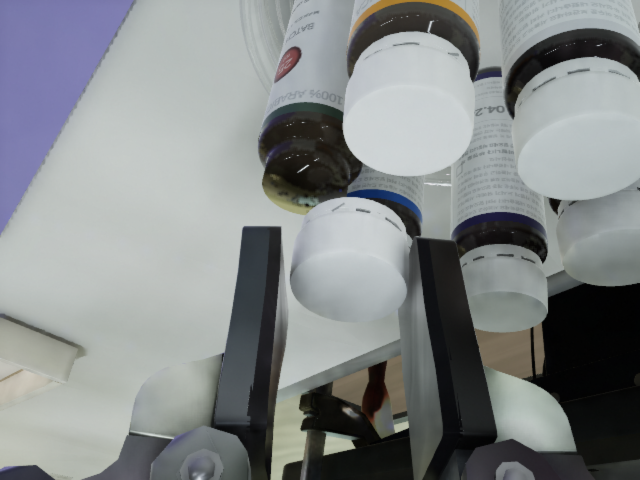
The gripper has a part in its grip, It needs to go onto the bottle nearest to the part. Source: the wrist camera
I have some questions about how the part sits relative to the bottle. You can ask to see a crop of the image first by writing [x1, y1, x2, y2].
[180, 100, 490, 410]
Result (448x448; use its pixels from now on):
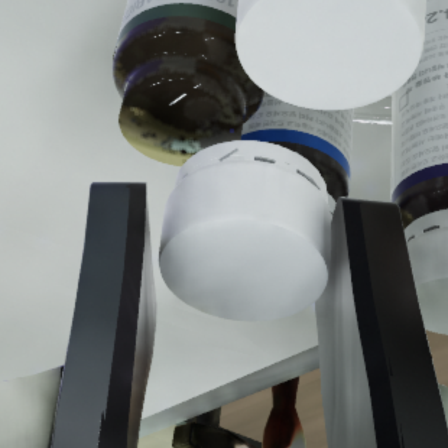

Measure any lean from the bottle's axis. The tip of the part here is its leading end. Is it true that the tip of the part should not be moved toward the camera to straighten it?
No

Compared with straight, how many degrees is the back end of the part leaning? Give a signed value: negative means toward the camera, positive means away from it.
-7.7°

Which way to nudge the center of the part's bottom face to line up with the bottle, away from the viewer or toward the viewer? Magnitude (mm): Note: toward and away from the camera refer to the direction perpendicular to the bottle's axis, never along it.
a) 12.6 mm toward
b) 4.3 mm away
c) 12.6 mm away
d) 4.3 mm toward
b

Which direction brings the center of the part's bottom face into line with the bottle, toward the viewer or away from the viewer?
Away
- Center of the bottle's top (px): (179, 129)
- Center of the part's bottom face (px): (250, 195)
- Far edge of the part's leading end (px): (240, 242)
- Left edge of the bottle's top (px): (117, 119)
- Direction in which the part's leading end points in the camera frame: [0.11, -0.74, 0.66]
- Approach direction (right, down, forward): [0.13, -0.82, 0.56]

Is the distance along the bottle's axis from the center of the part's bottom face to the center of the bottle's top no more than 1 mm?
No
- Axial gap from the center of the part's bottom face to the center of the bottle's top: 12.5 mm
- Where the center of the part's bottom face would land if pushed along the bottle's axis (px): (259, 123)
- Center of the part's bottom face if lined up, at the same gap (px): (166, 199)
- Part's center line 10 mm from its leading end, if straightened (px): (242, 258)
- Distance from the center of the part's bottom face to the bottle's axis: 12.0 mm
